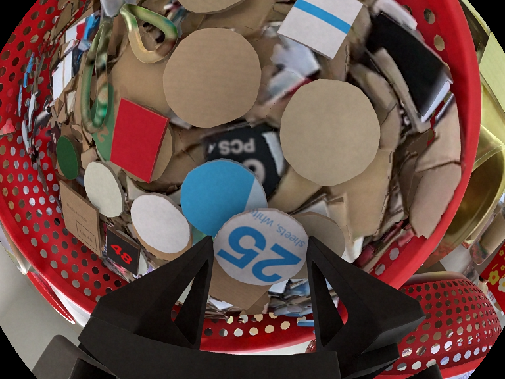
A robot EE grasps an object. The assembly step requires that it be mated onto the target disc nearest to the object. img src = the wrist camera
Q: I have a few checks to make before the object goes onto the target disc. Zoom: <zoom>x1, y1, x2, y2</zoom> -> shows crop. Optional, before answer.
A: <zoom>140, 120, 390, 370</zoom>
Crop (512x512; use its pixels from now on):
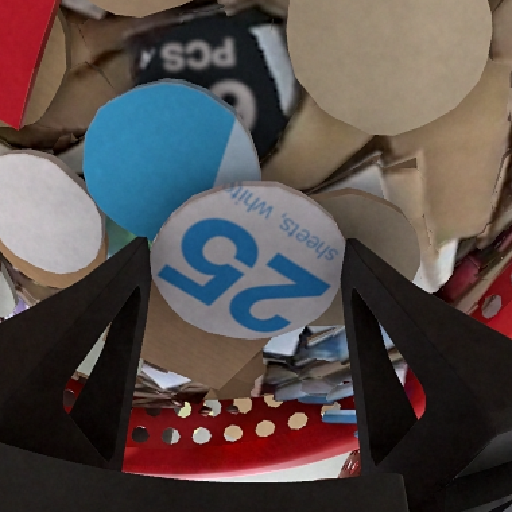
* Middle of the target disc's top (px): (335, 271)
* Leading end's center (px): (248, 265)
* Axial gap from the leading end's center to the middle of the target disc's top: 4.1 mm
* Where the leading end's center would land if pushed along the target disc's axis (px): (249, 257)
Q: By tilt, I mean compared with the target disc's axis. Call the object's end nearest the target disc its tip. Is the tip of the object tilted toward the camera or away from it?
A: away
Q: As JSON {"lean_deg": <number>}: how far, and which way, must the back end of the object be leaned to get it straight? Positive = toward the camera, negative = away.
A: {"lean_deg": -5}
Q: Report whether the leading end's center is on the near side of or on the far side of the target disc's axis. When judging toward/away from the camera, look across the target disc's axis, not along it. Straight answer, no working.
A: Near side
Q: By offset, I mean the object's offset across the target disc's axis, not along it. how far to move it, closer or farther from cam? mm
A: farther, 6.6 mm
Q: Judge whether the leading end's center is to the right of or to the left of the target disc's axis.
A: Left
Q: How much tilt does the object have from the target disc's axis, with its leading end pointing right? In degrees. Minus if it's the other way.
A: -6
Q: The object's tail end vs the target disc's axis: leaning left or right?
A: Right
